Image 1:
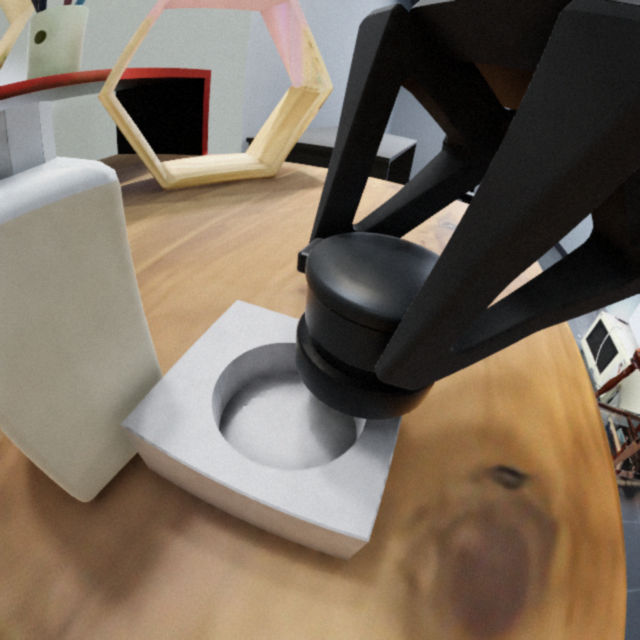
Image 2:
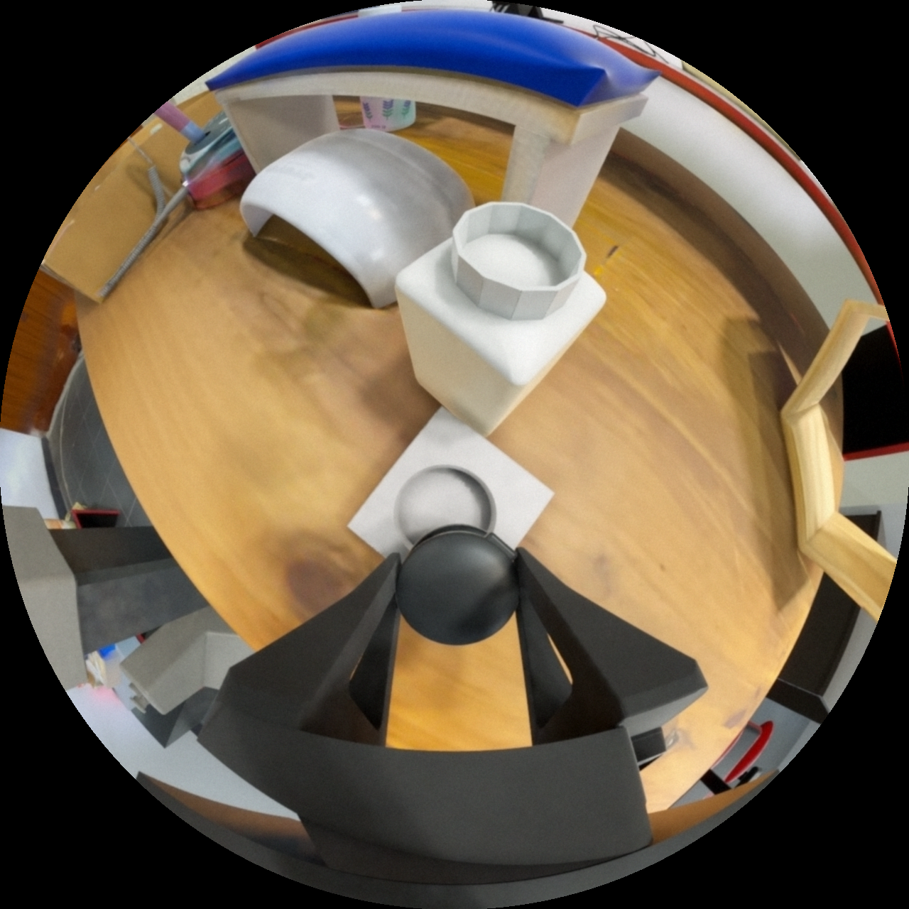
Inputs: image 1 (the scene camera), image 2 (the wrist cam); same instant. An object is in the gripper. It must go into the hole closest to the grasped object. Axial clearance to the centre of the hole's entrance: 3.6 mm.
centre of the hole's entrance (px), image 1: [290, 397]
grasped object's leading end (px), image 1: [364, 362]
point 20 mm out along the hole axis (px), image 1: [293, 346]
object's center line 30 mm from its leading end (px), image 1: [386, 280]
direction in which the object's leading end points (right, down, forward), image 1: [-0.10, 0.78, 0.62]
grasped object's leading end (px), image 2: [457, 571]
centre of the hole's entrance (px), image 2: [445, 514]
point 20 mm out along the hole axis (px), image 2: [445, 517]
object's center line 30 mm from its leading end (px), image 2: [461, 591]
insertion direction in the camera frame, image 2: [-0.04, 0.13, 0.99]
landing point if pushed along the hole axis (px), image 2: [457, 570]
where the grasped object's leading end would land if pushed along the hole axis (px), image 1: [362, 370]

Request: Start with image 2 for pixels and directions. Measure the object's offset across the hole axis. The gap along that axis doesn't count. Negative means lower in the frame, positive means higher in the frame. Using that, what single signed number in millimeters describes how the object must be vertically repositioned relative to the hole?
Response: +25.2 mm

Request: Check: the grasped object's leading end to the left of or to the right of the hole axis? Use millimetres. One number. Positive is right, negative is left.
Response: 5.4

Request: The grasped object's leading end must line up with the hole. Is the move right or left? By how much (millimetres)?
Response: left, 5.4 mm

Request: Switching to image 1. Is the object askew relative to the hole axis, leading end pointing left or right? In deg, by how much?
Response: right, 0.2°

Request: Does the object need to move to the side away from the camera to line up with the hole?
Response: No

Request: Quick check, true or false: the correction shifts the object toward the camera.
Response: True
